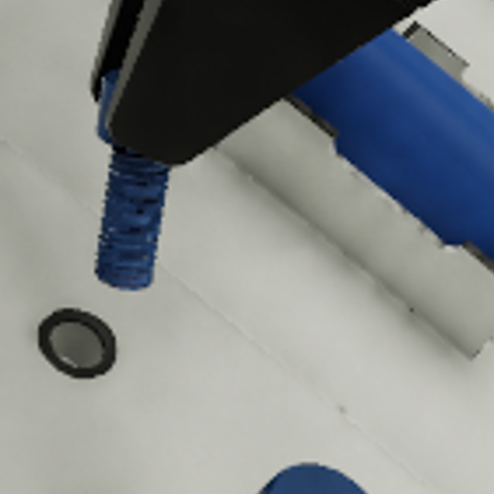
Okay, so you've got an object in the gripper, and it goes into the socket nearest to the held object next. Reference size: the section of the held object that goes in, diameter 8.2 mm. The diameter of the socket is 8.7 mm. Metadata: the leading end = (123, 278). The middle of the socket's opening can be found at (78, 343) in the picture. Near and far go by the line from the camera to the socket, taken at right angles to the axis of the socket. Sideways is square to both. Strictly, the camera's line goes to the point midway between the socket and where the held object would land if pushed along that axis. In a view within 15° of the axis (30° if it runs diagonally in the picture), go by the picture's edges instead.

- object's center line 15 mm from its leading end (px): (138, 178)
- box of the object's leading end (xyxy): [93, 265, 152, 291]
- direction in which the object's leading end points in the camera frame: [-0.18, 0.79, 0.59]
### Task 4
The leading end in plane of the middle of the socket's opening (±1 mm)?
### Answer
no
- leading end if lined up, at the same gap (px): (121, 274)
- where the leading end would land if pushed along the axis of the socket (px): (79, 346)
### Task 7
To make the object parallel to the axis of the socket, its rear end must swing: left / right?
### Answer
right
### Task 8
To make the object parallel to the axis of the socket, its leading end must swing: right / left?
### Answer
left
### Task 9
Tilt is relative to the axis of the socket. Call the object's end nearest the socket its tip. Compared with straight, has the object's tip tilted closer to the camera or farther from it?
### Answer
Closer to the camera.
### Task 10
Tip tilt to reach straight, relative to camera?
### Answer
19° away from the camera.
